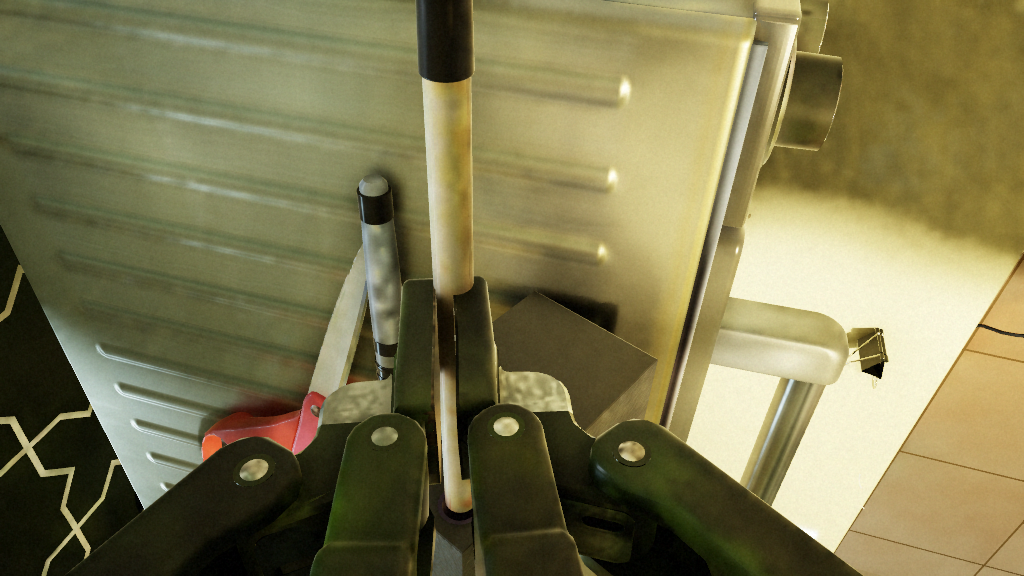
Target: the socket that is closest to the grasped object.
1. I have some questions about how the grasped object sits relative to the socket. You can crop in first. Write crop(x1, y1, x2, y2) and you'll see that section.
crop(400, 440, 500, 540)
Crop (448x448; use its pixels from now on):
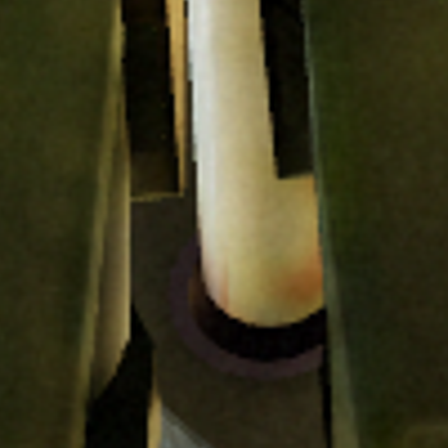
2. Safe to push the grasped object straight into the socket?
Yes. It's lined up and straight, so slide it straight in.
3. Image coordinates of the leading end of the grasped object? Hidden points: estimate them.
(272, 270)
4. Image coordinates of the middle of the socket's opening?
(269, 289)
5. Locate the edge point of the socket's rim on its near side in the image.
(270, 361)
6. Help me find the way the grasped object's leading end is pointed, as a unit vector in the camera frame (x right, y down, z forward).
[-0.02, 0.79, 0.61]
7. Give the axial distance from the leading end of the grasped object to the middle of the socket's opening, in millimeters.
2
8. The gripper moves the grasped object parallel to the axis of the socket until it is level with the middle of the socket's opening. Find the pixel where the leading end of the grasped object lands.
(272, 294)
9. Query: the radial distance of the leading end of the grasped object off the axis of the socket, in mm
0
